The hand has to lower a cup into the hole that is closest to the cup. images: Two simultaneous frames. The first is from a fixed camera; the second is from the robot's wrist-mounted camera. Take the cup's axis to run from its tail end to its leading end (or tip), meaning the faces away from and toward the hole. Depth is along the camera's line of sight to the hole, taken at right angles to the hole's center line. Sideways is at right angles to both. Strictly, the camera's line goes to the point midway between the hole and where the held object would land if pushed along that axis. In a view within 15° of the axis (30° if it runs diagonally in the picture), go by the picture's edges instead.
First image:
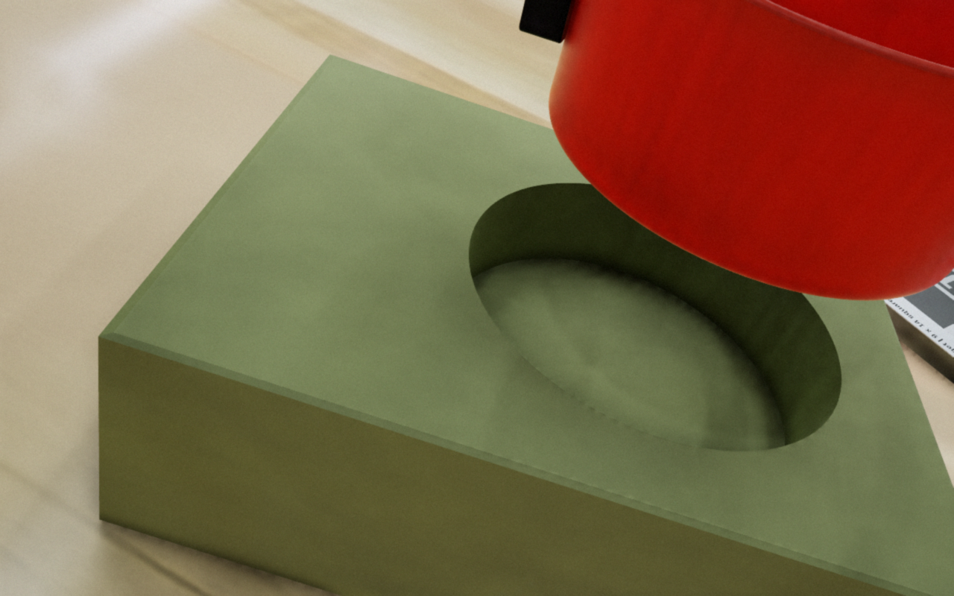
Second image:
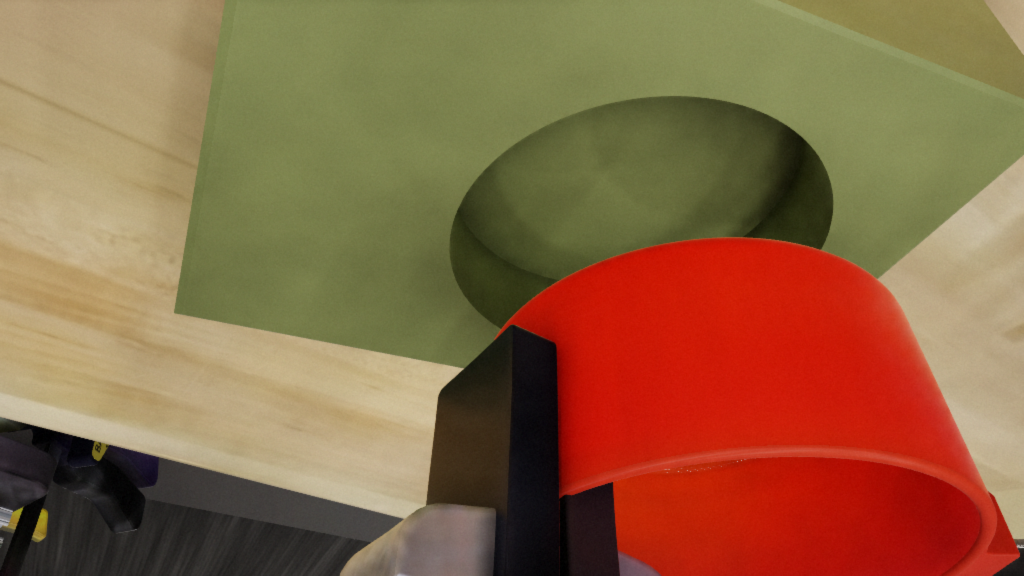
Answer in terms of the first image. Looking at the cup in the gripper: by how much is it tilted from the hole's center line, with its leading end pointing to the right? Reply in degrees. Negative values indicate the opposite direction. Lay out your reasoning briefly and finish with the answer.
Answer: Leading end at x=742, y=170
20 mm back along its center line: x=799, y=61
If it were straight, that would be at x=802, y=62
The difference has a component of 3.1 px to the left
At about 6.62 px/mm, that's 3.1 / 6.62 = 0.5 mm
Its tail end leans asin(0.5 / 20) = 1° that way, so its leading end points to the right
So: 1

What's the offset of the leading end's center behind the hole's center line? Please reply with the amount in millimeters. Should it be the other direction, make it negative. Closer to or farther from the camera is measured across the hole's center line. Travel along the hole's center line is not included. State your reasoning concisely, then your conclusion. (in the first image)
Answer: The first image: leading end at x=742, y=170, hole at x=656, y=295
The second image: leading end at x=685, y=368, hole at x=638, y=248
Let g be the gap along the axis, d the offset away from the first image's camera, and s the offset to the right in the first image
s ≈ 2.7 mm
In the first image it looks 25.4 mm out along the axis: 0.84 g + 0.54 d - 0.01 s = 25.4
In the second image it looks 21.8 mm out along the axis: 0.76 g - 0.39 d + 0.52 s = 21.8
Solving: g = 28.4 mm, d = 3.0 mm
So: 3.0

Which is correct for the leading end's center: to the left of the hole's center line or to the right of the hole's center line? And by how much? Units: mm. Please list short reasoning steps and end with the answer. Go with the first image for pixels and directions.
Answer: Leading end at x=742, y=170, hole at x=656, y=295
Gap along the axis ≈ 28.3 mm
Pushed straight in, it lands at x=673, y=294
Its miss has a component of 14.7 px to the right
Scale that way ≈ 5.4 px/mm
Offset = 14.7 / 5.4 = 2.7 mm
So: Right, 2.7 mm

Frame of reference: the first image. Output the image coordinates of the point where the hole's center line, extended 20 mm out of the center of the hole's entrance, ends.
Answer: x=702, y=209

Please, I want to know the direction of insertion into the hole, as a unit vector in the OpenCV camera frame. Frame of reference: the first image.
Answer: [-0.27, 0.74, 0.61]

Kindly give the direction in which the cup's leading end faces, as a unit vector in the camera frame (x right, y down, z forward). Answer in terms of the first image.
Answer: [-0.25, 0.75, 0.61]

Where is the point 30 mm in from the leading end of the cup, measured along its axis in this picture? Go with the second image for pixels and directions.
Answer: x=716, y=537

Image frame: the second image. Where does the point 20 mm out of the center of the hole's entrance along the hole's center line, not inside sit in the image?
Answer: x=654, y=332

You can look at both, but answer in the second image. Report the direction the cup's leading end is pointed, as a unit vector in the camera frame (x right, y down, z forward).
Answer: [-0.02, -0.77, 0.63]

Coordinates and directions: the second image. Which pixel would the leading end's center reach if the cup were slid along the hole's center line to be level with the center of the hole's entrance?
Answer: x=659, y=246

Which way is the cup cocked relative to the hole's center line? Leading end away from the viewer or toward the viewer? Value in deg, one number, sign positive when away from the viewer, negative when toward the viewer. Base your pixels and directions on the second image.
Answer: 1

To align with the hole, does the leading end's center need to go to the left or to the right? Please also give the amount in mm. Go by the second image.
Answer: Left, 4.1 mm

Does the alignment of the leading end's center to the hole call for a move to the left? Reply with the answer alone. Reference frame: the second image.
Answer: Yes
